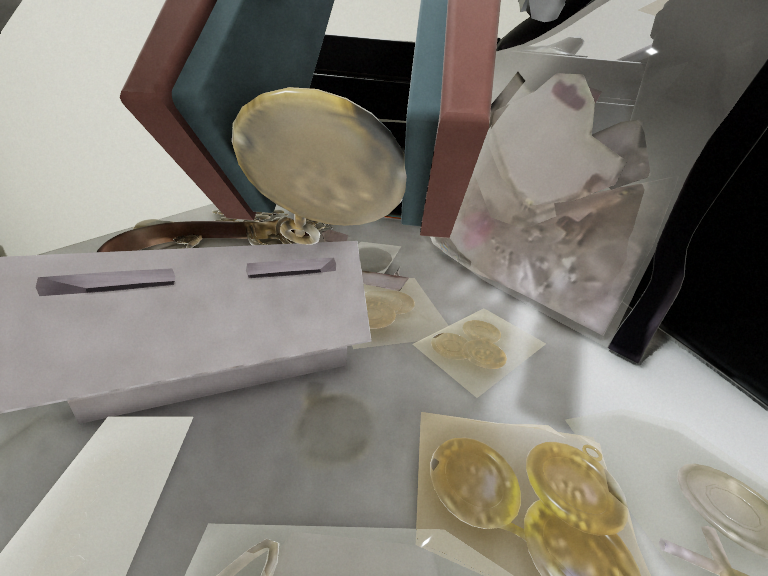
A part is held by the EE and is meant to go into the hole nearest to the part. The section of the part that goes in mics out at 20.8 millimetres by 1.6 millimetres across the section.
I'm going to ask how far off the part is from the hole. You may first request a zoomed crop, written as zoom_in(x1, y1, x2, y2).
zoom_in(210, 50, 500, 340)
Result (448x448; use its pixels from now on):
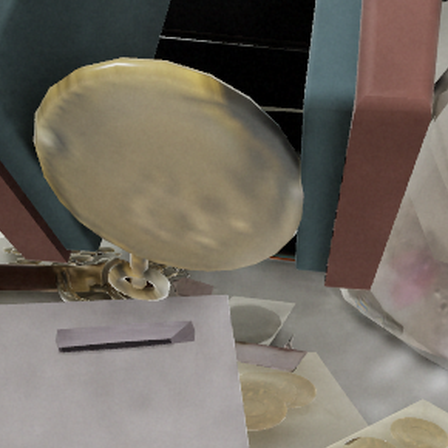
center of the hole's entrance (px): (129, 335)
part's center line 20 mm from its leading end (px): (173, 197)
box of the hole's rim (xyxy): [55, 320, 195, 352]
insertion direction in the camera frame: [-0.40, 0.12, 0.91]
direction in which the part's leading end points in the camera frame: [-0.41, 0.26, 0.87]
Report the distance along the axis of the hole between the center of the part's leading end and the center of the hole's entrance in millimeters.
Hard to tell from nearly end-on: probably 19 to 30 mm. A look from the side would help.
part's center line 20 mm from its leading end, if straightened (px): (168, 230)
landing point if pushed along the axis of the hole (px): (114, 334)
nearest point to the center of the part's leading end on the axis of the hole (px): (155, 297)
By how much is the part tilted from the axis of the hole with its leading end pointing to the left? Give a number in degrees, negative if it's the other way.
1.0
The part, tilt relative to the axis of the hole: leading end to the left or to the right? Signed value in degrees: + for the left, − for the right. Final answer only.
1.0
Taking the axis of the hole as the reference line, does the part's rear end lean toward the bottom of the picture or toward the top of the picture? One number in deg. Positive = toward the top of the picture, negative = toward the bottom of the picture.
8.5
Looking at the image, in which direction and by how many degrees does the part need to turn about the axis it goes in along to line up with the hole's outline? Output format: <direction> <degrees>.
counterclockwise 20.2
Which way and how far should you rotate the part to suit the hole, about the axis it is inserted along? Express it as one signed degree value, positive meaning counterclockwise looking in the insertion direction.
+20.2°
